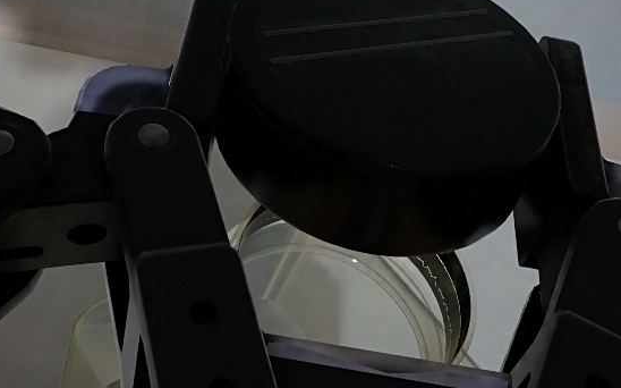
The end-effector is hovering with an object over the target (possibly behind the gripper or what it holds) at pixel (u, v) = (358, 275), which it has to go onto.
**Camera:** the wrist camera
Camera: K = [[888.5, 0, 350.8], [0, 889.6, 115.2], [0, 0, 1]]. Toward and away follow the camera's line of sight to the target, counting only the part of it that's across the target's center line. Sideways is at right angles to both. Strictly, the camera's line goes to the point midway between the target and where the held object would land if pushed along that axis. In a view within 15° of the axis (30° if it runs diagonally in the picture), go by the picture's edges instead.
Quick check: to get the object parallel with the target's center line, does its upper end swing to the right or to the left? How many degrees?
right, 7°
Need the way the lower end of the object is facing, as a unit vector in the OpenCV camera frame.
[-0.23, 0.74, 0.64]
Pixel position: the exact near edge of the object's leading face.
(307, 237)
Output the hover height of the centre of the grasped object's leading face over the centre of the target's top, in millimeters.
27 mm
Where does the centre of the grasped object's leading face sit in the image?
(370, 134)
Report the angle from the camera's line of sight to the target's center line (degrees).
38°
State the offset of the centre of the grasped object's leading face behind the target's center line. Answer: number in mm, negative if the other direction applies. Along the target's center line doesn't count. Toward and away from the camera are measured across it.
7
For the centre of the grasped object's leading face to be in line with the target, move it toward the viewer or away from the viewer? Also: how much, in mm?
toward, 7 mm
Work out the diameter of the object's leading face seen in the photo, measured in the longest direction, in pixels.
318 px
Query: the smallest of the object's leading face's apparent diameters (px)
208 px
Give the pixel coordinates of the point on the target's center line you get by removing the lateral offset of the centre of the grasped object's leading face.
(410, 189)
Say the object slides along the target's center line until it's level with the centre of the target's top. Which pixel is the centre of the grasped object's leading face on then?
(324, 223)
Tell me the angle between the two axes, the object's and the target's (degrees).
7°
